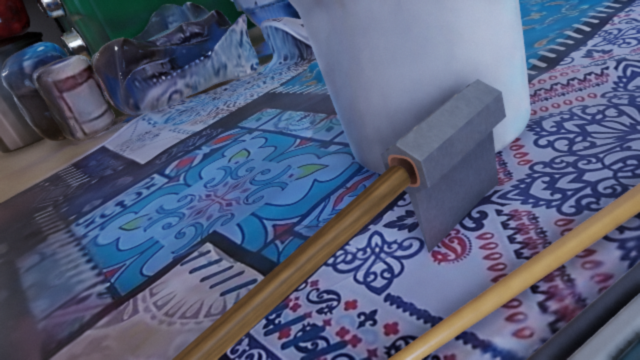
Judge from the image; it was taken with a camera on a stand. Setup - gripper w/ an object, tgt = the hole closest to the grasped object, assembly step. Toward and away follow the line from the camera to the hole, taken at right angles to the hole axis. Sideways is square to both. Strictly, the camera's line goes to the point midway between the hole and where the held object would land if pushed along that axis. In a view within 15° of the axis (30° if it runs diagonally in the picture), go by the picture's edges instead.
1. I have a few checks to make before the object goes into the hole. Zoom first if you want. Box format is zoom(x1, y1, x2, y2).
zoom(330, 130, 440, 240)
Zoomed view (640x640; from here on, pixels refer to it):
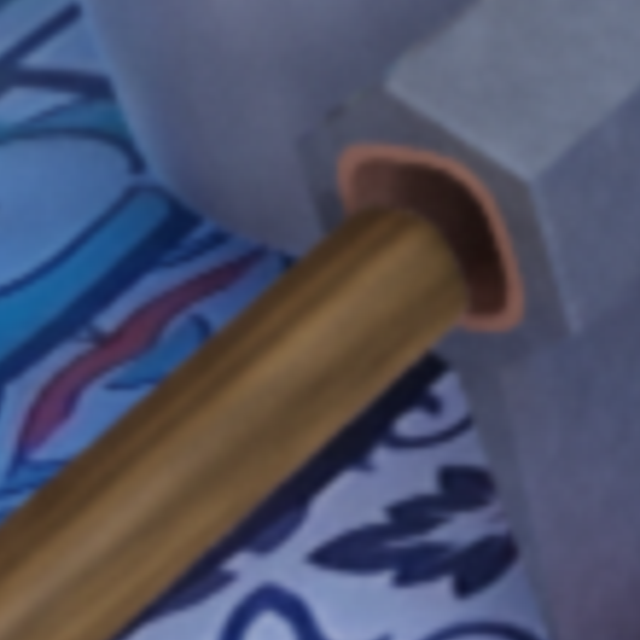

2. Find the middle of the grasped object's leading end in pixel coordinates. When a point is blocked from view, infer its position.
(421, 251)

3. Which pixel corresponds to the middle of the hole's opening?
(428, 238)

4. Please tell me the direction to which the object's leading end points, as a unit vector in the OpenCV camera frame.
[0.73, -0.61, 0.31]

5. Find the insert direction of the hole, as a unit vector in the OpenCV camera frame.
[0.70, -0.54, 0.47]

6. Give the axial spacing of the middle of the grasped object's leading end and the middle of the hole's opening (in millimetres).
1 mm

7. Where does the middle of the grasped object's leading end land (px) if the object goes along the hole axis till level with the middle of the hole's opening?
(428, 246)

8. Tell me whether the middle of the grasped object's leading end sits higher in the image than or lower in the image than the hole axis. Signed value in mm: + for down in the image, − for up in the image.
0

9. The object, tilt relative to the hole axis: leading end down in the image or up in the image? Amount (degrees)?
Up, 1 deg

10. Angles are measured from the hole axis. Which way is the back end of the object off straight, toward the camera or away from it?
Away from the camera, by 10°.
